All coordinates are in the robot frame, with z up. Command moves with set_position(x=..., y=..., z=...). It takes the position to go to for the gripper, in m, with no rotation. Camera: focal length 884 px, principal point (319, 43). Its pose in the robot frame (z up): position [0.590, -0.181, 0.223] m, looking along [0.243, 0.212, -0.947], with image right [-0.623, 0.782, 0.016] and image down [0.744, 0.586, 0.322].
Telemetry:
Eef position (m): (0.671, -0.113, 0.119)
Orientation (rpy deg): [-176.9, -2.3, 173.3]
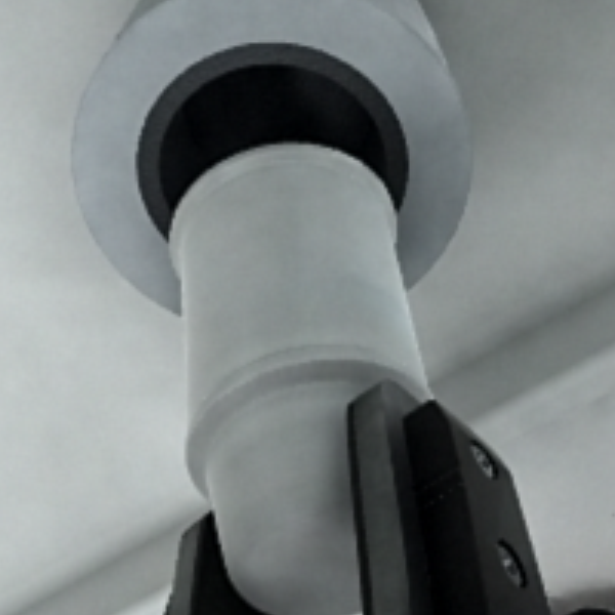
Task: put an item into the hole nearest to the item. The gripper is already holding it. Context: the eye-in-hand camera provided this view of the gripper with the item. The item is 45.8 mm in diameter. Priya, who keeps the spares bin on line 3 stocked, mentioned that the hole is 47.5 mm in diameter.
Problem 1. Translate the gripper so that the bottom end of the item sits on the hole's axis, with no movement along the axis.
set_position(x=0.664, y=-0.121, z=0.119)

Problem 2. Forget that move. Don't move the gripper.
set_position(x=0.671, y=-0.113, z=0.119)
